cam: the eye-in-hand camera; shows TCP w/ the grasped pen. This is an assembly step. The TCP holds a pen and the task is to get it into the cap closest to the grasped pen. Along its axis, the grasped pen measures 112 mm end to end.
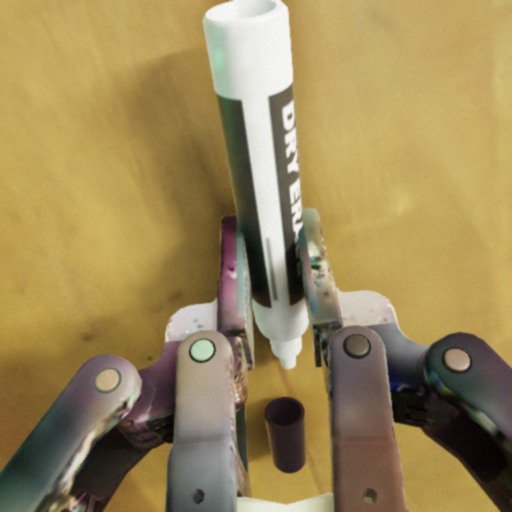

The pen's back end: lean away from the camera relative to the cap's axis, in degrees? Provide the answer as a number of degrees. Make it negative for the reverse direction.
-8.0
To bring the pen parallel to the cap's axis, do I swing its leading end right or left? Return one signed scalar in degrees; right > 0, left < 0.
-1.1
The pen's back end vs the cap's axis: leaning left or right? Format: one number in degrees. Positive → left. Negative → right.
+1.1
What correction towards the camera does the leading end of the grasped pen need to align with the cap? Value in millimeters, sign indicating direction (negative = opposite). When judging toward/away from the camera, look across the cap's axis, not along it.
+2.2
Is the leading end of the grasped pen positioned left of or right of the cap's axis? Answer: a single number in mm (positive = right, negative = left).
+3.2
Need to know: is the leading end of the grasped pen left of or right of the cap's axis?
right
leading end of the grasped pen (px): x=288, y=363
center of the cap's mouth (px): x=284, y=412
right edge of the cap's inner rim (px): x=300, y=410
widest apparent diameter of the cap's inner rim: 33 px
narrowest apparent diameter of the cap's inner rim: 26 px
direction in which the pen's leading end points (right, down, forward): [0.12, 0.76, 0.64]
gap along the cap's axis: 21.3 mm
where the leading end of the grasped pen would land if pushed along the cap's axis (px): x=292, y=406
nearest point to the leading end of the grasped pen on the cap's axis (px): x=279, y=368
